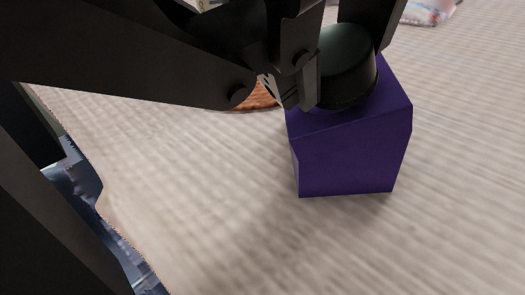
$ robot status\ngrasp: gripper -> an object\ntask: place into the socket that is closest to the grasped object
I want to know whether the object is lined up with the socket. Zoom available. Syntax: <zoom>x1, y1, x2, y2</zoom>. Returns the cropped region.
<zoom>270, 0, 440, 170</zoom>
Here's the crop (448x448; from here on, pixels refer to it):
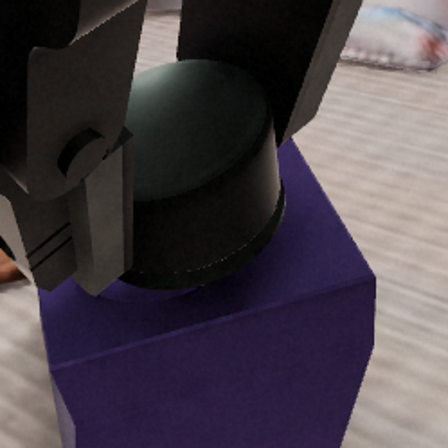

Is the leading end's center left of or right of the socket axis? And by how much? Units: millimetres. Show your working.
Leading end at [183, 214], socket at [156, 236]
Gap along the axis ≈ 8.4 mm
Pushed straight in, it lands at [191, 253]
Its miss has a component of 30.4 px right
Scale that way ≈ 6.22 px/mm
Offset = 30.4 / 6.22 = 4.9 mm
=> Right, 4.9 mm

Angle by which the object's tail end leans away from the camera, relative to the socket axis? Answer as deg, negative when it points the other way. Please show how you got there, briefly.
If it were straight, the object would be seen about 50° from end-on
It's seen about 45° from end-on
Its tail end leans 50 - 45 = 5° toward the camera, so its leading end points away from the camera
=> -5

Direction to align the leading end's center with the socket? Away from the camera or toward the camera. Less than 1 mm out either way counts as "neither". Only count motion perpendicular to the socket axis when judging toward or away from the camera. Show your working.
Leading end at [183, 214], socket at [156, 236]
Gap along the axis ≈ 8.4 mm
Pushed straight in, it lands at [191, 253]
Its miss has a component of 25.4 px toward the camera
Scale that way ≈ 3.99 px/mm
Offset = 25.4 / 3.99 = 6.4 mm
=> Away

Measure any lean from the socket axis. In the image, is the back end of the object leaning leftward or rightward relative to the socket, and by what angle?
Leftward, 2°

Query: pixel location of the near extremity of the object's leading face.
[200, 285]

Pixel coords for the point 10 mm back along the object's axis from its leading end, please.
[171, 167]

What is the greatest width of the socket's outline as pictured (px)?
185 px

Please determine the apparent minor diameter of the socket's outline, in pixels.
117 px

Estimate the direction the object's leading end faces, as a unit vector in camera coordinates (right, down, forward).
[0.38, 0.52, 0.76]

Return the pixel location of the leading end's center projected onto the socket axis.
[147, 198]
